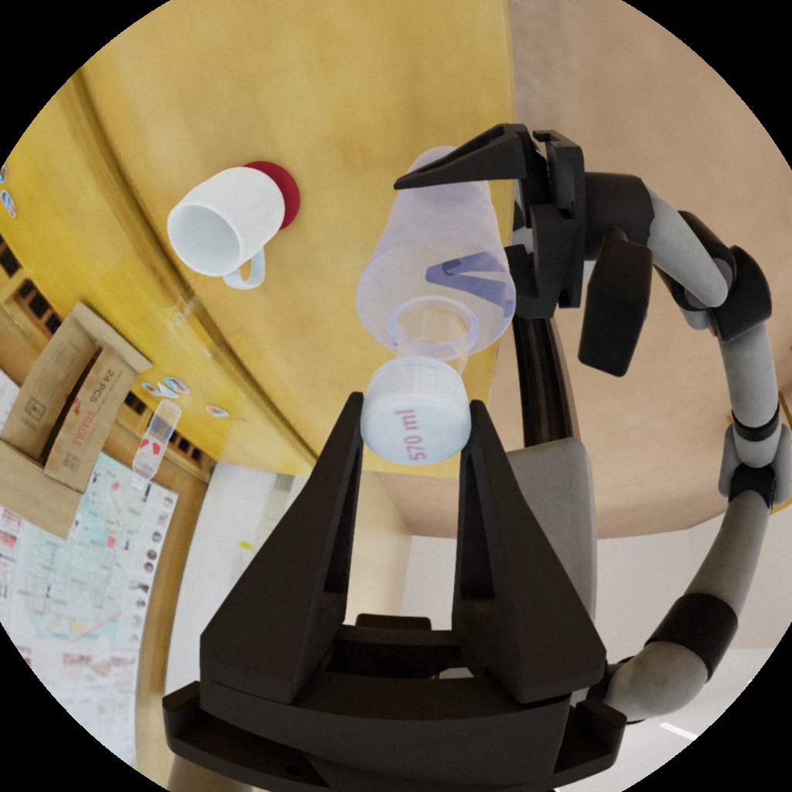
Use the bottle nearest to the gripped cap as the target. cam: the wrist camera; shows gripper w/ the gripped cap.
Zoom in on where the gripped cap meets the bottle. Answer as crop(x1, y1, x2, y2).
crop(320, 270, 530, 480)
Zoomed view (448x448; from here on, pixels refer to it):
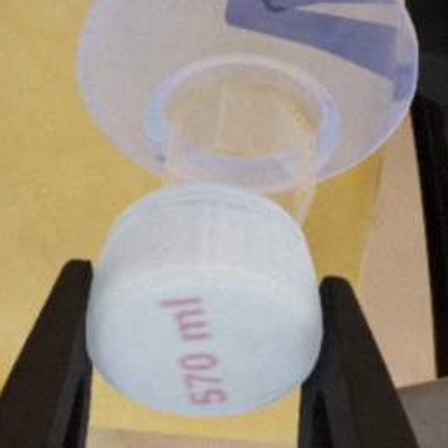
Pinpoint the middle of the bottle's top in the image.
(234, 199)
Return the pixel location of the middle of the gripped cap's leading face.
(205, 262)
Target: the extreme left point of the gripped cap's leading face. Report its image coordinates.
(102, 255)
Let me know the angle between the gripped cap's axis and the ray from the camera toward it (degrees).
43
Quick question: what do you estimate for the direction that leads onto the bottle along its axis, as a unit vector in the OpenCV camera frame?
[0.15, -0.83, 0.54]
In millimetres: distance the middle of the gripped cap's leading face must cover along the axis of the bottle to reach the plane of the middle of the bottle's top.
16.2 mm
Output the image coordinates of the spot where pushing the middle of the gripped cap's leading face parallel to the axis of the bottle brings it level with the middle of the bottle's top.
(216, 184)
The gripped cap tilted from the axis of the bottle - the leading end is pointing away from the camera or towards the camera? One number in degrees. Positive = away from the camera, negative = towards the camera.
13
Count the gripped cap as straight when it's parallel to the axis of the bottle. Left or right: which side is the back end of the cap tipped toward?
Right
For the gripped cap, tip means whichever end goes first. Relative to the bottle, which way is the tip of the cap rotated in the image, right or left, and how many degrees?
Left, 5 degrees
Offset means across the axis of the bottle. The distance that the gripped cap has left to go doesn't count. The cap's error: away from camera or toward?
Toward the camera.
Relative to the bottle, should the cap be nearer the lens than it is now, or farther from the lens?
Farther
